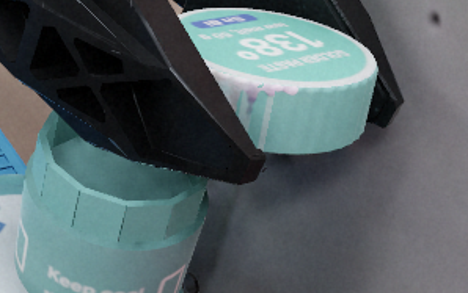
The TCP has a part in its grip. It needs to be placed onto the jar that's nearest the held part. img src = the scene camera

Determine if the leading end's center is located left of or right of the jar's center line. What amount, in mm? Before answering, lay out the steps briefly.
Leading end at (256,106), jar at (126,147)
Gap along the axis ≈ 11.9 mm
Pushed straight on, it lands at (240,157)
Its miss has a component of 112.0 px right
Scale that way ≈ 5.47 px/mm
Offset = 112.0 / 5.47 = 20.5 mm
Answer: right, 20.5 mm
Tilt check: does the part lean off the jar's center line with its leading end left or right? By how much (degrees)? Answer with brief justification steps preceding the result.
Leading end at (256,106)
10 mm back along its center line: (266,54)
If it were straight, that would be at (271,60)
The difference has a component of 5.9 px left
At about 5.8 px/mm, that's 5.9 / 5.8 = 1.0 mm
Its top leans asin(1.0 / 10) = 6° that way, so its leading end points right
Answer: right, 6 deg
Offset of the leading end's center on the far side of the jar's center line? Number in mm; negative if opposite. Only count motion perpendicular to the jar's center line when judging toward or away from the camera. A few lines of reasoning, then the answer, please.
Leading end at (256,106), jar at (126,147)
Gap along the axis ≈ 11.9 mm
Pushed straight on, it lands at (240,157)
Its miss has a component of 21.4 px away from the camera
Scale that way ≈ 3.23 px/mm
Offset = 21.4 / 3.23 = 6.6 mm
Answer: 6.6
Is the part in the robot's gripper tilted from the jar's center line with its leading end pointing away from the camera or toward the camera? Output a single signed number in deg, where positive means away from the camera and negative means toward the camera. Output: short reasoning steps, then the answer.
If it were straight, the part would be seen about 57° from end-on
It's seen about 67° from end-on
Its top leans 67 - 57 = 10° away from the camera, so its leading end points toward the camera
Answer: -10
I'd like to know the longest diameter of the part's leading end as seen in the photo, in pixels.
215 px
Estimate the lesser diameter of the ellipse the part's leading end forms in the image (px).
83 px
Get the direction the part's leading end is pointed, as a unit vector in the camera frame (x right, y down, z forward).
[-0.11, 0.91, 0.39]
